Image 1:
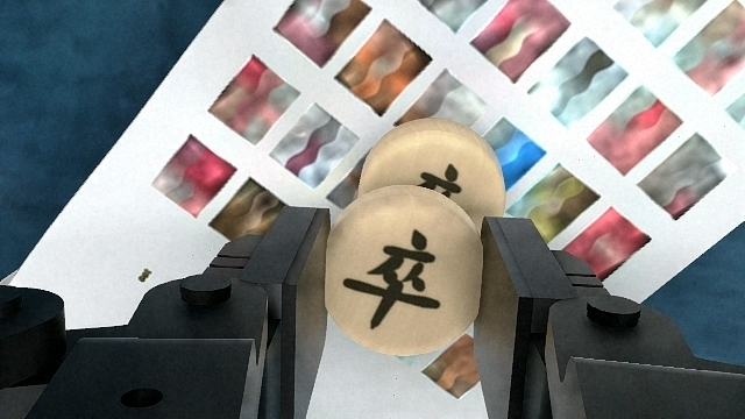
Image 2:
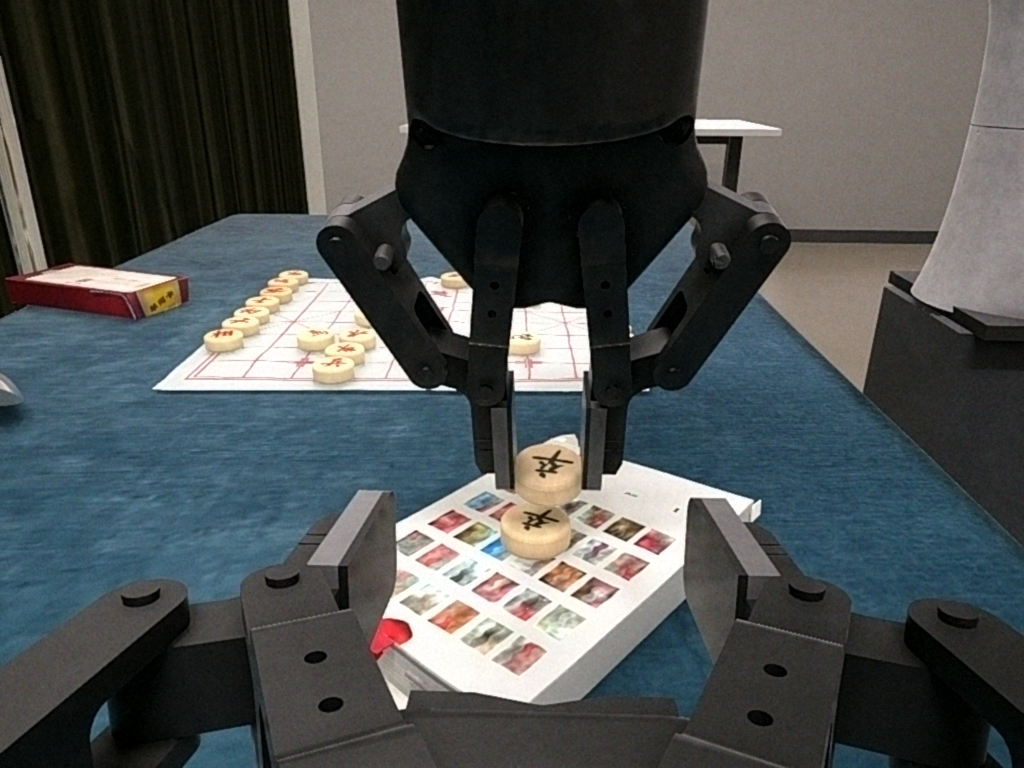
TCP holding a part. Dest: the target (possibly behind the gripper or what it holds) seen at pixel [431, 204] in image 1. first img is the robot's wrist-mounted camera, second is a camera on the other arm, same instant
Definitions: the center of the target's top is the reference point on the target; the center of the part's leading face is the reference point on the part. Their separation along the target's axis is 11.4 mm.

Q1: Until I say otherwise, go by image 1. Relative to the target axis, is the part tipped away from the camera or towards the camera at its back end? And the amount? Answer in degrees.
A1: Towards, 10 deg

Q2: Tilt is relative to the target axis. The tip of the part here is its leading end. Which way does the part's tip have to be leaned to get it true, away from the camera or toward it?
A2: Toward

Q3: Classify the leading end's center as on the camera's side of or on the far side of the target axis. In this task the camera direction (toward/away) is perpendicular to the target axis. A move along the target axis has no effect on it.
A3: Far side

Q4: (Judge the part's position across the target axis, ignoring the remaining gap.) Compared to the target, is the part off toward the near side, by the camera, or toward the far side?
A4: Toward the far side, 4.4 mm.

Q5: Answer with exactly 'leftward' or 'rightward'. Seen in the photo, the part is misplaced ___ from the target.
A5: leftward

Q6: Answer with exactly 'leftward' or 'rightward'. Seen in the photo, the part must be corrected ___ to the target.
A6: rightward
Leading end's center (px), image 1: [403, 259]
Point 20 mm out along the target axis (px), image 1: [431, 263]
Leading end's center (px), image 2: [548, 485]
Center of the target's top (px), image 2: [535, 518]
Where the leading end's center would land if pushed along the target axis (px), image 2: [547, 512]
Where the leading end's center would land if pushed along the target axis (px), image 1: [405, 226]

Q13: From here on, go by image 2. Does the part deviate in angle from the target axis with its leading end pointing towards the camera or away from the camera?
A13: Away

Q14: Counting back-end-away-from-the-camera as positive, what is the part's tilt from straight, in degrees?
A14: -10 degrees
